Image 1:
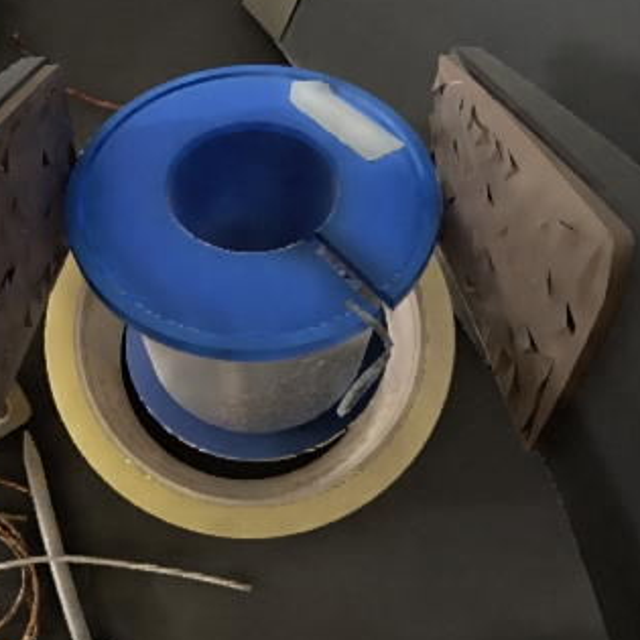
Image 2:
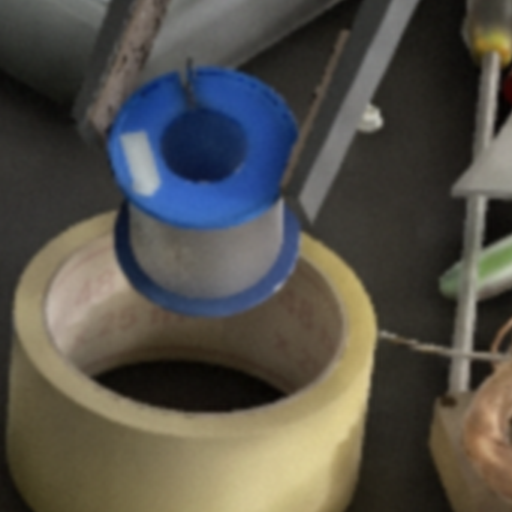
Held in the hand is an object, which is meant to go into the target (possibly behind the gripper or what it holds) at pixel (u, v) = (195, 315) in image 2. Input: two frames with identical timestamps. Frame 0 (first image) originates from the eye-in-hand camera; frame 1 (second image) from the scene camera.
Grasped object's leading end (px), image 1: (257, 336)
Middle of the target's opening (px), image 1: (251, 328)
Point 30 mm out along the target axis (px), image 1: (254, 302)
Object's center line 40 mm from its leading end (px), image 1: (252, 200)
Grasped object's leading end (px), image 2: (206, 239)
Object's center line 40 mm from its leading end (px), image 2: (204, 154)
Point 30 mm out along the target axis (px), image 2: (204, 228)
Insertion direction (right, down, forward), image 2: [-0.09, 0.75, 0.66]
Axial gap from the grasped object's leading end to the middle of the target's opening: 23 mm
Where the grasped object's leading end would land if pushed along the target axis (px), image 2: (200, 304)
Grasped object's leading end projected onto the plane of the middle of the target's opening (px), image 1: (254, 350)
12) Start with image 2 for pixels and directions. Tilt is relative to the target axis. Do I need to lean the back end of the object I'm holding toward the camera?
No.
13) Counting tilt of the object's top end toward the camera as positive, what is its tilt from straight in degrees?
19°
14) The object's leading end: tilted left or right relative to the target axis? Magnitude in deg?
Right, 4 deg
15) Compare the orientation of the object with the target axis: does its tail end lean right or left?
Left
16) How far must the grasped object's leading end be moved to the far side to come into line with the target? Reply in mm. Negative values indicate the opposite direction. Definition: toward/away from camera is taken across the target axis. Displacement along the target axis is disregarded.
-5
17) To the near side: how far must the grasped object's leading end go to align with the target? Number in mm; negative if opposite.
5
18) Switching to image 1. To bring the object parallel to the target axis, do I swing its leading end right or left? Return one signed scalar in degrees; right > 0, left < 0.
-2
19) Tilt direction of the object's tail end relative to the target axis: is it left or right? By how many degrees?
Left, 2 deg
